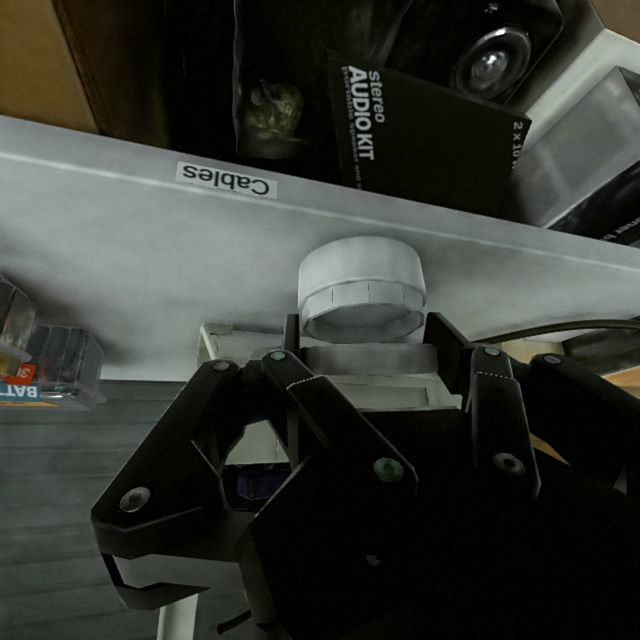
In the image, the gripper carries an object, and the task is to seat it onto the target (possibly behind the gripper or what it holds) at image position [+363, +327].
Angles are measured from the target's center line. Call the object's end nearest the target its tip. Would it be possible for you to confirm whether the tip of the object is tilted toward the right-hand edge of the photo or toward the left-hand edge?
It is tilted toward the right-hand edge.
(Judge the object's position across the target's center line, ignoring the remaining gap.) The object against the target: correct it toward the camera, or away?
toward the camera
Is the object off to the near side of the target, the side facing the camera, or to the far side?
far
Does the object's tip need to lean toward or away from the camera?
It needs to lean away from the camera.
